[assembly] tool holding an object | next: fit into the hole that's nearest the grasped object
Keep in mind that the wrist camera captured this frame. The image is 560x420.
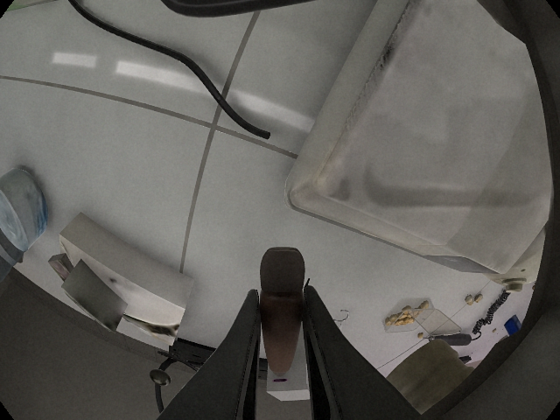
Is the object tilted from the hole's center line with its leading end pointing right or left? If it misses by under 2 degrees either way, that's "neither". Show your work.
Leading end at (279, 376)
50 mm back along its center line: (279, 365)
If it were straight, that would be at (262, 359)
The difference has a component of 17.2 px right
At about 1.2 px/mm, that's 17.2 / 1.2 = 14.3 mm
Its rear end leans asin(14.3 / 50) = 17° that way, so its leading end points left
Final answer: Left
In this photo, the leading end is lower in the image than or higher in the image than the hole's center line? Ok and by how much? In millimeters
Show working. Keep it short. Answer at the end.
Leading end at (279, 376), hole at (280, 380)
Gap along the axis ≈ 5.1 mm
Pushed straight in, it lands at (281, 377)
Its miss has a component of 2.5 px up in the image
Scale that way ≈ 0.89 px/mm
Offset = 2.5 / 0.89 = 2.8 mm
Final answer: Higher, 2.8 mm
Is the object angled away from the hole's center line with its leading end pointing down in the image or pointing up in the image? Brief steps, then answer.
Leading end at (279, 376)
50 mm back along its center line: (279, 365)
If it were straight, that would be at (262, 359)
The difference has a component of 6.1 px down in the image
At about 1.1 px/mm, that's 6.1 / 1.1 = 5.5 mm
Its rear end leans asin(5.5 / 50) = 6° that way, so its leading end points up in the image
Final answer: Up
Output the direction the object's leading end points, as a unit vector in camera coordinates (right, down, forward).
[-0.01, 0.78, 0.62]
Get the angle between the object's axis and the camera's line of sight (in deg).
11 degrees
